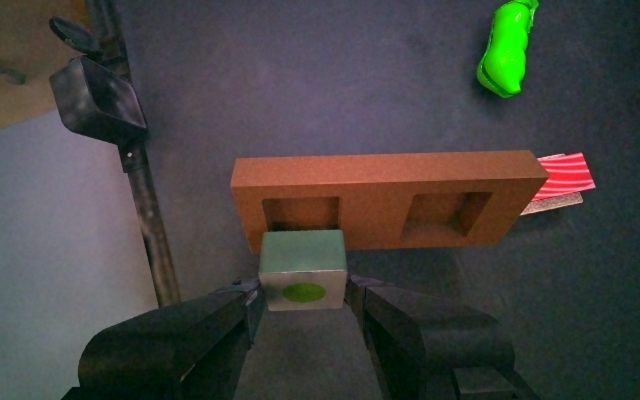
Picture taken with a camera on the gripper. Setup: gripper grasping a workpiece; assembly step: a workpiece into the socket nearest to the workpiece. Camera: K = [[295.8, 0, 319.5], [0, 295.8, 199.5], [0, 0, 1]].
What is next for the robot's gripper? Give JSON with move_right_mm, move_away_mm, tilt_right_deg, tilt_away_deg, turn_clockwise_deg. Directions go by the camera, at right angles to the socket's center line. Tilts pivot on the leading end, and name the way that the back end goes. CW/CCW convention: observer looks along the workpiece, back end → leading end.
{"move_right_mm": -0.2, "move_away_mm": -7.6, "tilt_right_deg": 0, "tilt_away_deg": 1, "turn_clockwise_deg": 0}
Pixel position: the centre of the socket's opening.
(303,223)
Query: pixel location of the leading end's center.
(304,252)
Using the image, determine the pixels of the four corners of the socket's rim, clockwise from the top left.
(260,198), (343,196), (339,243), (271,245)
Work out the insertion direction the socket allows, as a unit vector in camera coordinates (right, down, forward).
[-0.04, -0.74, 0.68]
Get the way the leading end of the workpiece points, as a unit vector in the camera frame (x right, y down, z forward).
[-0.04, -0.73, 0.68]
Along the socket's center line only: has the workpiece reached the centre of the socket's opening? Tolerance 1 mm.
No
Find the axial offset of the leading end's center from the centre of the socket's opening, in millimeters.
13.0 mm
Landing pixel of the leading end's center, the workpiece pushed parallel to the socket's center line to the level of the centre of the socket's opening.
(304,231)
